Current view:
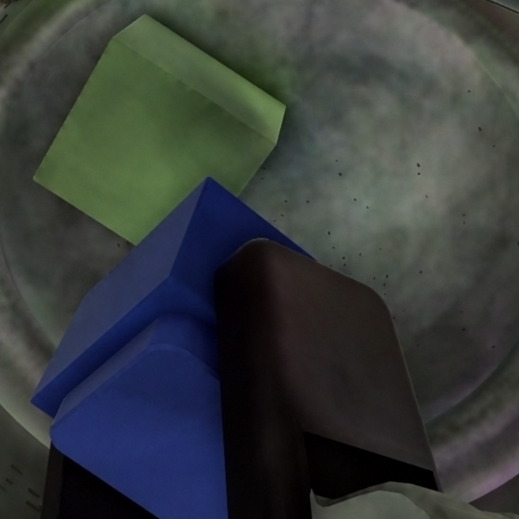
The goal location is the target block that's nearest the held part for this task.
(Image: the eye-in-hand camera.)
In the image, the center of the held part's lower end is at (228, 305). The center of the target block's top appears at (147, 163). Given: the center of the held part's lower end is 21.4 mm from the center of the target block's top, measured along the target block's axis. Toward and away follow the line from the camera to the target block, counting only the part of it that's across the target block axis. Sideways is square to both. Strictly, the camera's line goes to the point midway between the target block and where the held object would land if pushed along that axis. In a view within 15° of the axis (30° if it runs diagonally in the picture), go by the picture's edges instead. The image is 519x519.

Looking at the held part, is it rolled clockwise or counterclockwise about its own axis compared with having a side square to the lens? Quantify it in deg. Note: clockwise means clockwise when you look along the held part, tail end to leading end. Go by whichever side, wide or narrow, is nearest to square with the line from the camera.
28 degrees clockwise

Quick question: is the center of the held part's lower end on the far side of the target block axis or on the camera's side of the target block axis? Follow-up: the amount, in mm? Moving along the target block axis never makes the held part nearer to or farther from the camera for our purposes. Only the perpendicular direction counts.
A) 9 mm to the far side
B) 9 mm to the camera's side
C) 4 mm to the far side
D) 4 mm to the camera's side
C

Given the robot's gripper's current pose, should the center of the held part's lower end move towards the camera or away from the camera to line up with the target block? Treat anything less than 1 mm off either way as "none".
towards

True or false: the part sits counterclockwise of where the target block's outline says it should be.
False.

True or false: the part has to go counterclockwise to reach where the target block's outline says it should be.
True.

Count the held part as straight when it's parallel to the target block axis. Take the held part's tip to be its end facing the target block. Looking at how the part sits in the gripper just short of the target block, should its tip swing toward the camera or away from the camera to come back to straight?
Its tip should swing 8° away from the camera.
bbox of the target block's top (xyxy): [29, 35, 278, 275]
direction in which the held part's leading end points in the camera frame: [0.22, -0.48, 0.85]
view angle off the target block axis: 30 degrees
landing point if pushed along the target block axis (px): (248, 229)
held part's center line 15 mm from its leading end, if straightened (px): (209, 381)
